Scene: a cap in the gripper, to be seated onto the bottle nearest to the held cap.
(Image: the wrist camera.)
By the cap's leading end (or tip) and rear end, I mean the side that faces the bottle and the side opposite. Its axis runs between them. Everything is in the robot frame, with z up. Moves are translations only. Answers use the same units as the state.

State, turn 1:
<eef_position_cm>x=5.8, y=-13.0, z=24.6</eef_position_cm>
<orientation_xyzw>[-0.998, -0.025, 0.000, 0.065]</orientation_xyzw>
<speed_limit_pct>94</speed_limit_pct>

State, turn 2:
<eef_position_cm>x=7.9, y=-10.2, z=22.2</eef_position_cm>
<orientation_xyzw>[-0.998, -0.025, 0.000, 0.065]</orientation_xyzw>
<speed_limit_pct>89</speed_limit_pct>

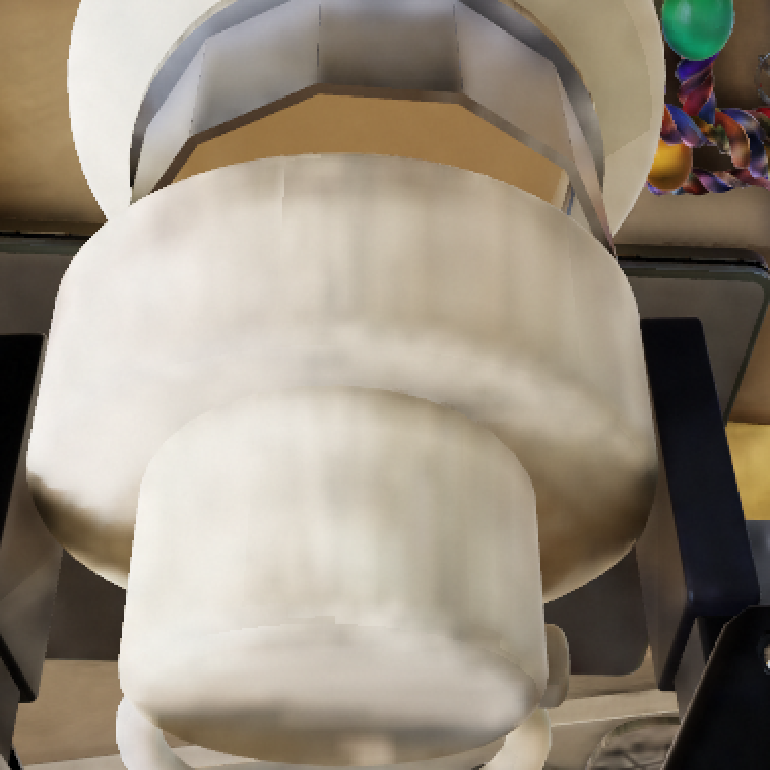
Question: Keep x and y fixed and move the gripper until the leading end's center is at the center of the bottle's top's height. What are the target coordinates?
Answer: x=7.9, y=-10.2, z=21.2
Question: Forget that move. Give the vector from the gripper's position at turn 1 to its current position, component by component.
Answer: x=2.1, y=2.8, z=-2.4
